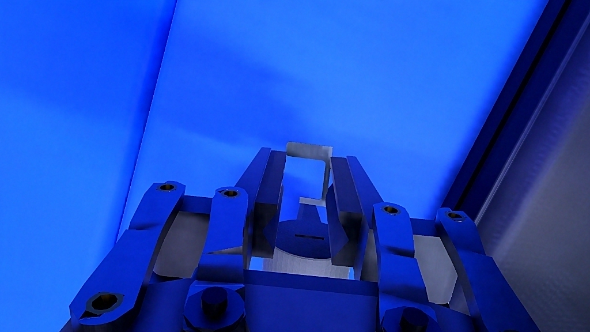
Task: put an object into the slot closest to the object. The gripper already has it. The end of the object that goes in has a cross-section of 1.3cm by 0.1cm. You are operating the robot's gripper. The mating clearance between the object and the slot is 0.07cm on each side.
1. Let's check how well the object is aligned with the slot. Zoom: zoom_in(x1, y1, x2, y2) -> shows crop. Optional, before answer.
zoom_in(200, 100, 370, 270)
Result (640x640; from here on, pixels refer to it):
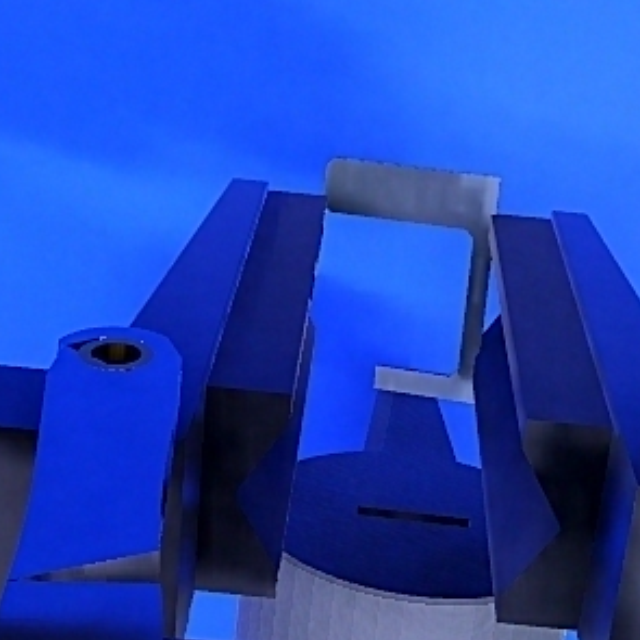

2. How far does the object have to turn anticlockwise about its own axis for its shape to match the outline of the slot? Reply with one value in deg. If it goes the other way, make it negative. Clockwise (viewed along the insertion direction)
11

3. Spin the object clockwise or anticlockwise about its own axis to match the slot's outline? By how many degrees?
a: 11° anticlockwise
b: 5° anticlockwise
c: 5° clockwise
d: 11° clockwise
a

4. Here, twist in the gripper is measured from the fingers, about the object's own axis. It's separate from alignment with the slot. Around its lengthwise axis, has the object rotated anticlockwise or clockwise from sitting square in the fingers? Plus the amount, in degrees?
Clockwise, 11°

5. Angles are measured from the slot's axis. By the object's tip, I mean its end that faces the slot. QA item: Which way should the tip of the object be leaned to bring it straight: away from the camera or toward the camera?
The tip should be leaned 4° away from the camera.

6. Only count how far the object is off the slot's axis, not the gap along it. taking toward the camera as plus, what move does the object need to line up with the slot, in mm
+5 mm

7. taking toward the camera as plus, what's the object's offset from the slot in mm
-5 mm

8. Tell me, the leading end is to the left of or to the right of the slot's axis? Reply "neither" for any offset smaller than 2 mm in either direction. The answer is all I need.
neither

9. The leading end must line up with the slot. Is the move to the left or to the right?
Right

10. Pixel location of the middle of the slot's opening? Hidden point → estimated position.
(413, 516)

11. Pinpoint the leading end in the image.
(424, 394)

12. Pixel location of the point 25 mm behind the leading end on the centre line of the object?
(445, 202)

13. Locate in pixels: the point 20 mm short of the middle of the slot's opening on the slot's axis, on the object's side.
(433, 369)

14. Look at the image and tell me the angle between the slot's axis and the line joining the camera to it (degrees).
65°

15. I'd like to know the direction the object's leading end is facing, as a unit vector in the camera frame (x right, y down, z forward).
[-0.10, 0.98, 0.17]

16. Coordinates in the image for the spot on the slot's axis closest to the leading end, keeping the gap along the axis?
(428, 408)

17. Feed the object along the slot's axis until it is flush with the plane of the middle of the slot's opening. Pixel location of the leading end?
(409, 500)
